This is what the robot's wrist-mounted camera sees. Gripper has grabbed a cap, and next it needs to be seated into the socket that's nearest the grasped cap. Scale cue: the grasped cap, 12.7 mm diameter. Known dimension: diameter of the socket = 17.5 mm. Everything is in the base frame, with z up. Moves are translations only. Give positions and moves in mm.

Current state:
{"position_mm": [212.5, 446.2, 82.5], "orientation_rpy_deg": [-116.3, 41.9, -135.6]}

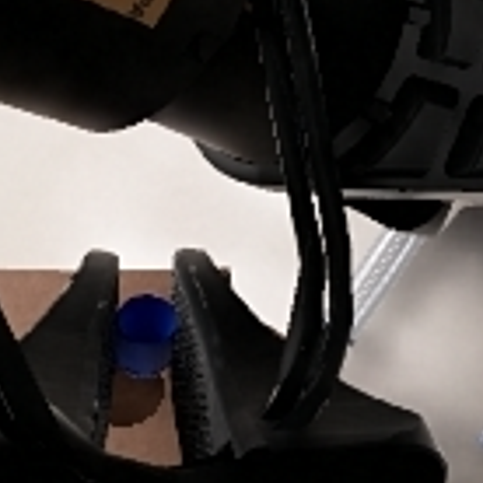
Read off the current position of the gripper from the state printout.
[212.5, 446.2, 82.5]
